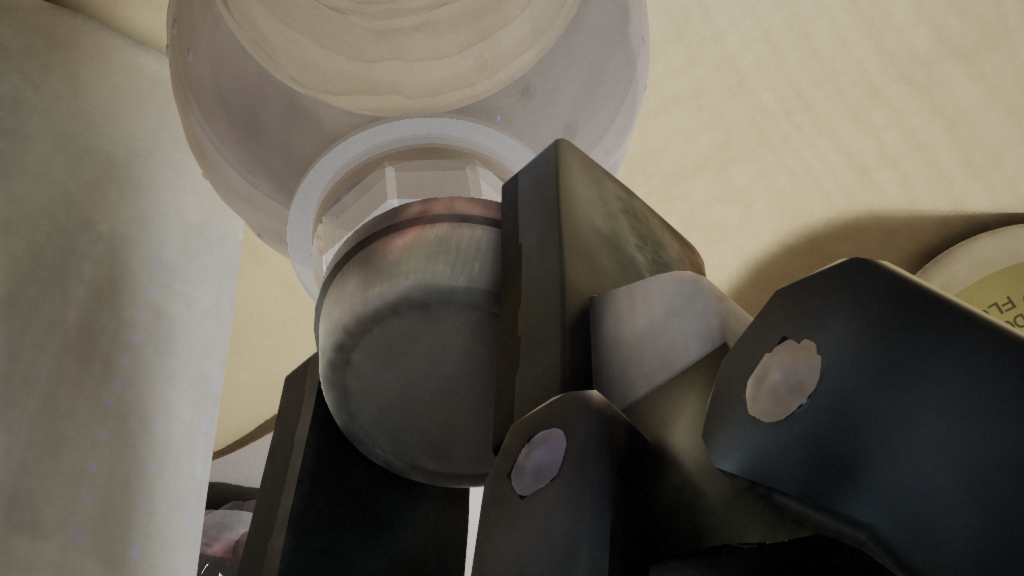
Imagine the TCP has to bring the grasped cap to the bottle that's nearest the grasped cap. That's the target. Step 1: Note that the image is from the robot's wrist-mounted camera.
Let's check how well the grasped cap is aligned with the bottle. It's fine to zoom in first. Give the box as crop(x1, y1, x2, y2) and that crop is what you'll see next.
crop(220, 100, 650, 530)
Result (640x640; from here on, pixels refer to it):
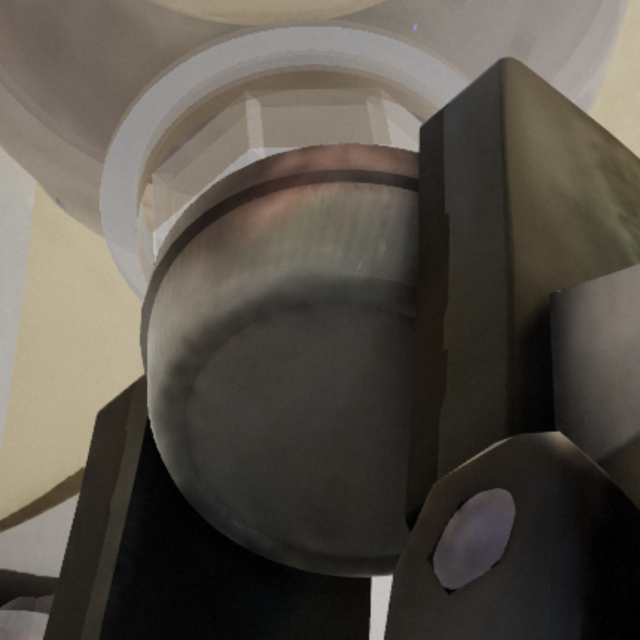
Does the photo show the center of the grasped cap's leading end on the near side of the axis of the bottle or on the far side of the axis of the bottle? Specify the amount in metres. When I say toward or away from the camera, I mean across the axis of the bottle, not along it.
Far side, 0.0003 m
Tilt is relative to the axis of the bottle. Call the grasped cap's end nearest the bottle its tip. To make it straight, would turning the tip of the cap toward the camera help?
Yes
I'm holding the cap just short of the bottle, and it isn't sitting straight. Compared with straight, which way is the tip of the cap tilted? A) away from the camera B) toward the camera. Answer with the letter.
A
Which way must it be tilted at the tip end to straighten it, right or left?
left
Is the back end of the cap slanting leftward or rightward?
It slants leftward.
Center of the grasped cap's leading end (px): (361, 329)
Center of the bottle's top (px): (318, 281)
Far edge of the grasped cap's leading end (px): (377, 491)
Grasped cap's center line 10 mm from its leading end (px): (351, 424)
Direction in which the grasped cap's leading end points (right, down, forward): [0.03, -0.58, 0.81]
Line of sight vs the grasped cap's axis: 38°
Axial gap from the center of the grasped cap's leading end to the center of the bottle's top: 0.0055 m
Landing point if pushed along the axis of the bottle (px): (354, 280)
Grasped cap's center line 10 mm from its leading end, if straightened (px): (374, 430)
